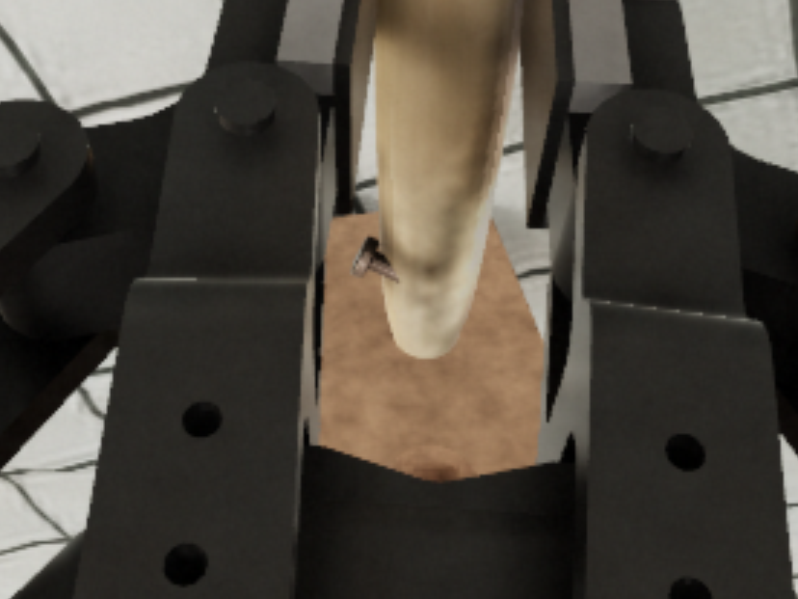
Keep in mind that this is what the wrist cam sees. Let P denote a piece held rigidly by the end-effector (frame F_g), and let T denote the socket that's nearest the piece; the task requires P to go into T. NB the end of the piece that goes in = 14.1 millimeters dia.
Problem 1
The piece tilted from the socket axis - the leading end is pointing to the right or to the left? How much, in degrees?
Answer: 1 deg right
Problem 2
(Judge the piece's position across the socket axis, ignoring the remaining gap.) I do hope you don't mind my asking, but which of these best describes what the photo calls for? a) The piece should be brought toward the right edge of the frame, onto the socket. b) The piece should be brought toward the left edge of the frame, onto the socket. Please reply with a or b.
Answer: a
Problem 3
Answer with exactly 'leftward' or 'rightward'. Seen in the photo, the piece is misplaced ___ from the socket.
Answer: leftward
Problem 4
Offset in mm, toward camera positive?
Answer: -8.4 mm
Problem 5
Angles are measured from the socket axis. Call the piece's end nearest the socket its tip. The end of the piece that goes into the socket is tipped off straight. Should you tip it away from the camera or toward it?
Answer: away
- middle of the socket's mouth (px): [429, 488]
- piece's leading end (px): [425, 333]
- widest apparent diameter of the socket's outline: 100 px
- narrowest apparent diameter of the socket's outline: 89 px
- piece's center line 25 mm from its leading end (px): [434, 212]
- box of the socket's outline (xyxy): [379, 445, 479, 534]
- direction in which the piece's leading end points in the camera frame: [-0.04, 0.77, 0.64]
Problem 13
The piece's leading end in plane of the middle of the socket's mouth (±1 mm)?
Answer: no
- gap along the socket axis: 3.03 cm
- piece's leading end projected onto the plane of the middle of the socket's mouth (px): [414, 443]
